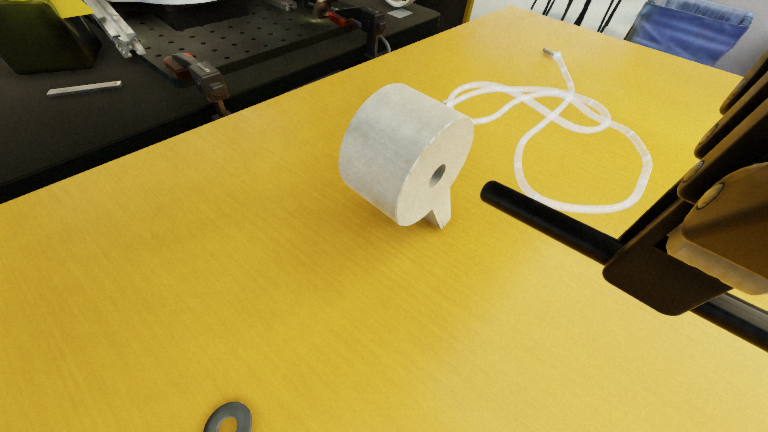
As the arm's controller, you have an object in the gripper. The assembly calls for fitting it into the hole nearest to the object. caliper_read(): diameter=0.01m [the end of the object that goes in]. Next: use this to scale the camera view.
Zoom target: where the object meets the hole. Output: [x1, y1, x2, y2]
[390, 100, 570, 280]
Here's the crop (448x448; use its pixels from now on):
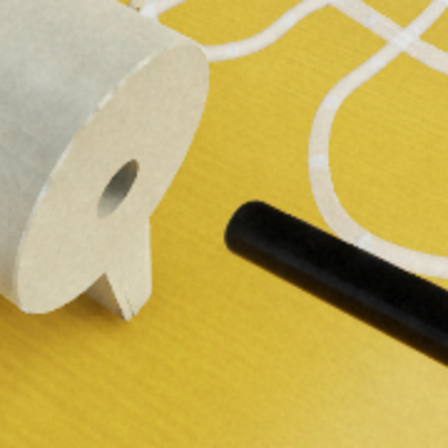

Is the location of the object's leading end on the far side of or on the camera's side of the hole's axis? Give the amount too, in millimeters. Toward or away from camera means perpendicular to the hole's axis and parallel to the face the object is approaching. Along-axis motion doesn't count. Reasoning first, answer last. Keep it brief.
Leading end at (233, 220), hole at (117, 189)
Gap along the axis ≈ 22.6 mm
Pushed straight in, it lands at (126, 155)
Its miss has a component of 11.0 px towards the camera
Scale that way ≈ 1.79 px/mm
Offset = 11.0 / 1.79 = 6.1 mm
Answer: 6.1 mm to the camera's side

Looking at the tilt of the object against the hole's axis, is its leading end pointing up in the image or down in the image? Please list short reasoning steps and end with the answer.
Leading end at (233, 220)
30 mm back along its center line: (410, 310)
If it were straight, that would be at (401, 322)
The difference has a component of 14.4 px up in the image
At about 6.84 px/mm, that's 14.4 / 6.84 = 2.1 mm
Its rear end leans asin(2.1 / 30) = 4° that way, so its leading end points down in the image
Answer: down

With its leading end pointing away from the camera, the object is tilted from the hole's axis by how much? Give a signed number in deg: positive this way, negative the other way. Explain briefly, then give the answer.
If it were straight, the object would be seen about 79° from end-on
It's seen about 75° from end-on
Its rear end leans 79 - 75 = 4° towards the camera, so its leading end points away from the camera
Answer: +4

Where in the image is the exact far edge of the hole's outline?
(127, 194)

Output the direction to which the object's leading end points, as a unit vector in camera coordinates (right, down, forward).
[-0.72, -0.49, 0.48]

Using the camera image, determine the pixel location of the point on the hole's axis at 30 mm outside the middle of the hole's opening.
(254, 275)
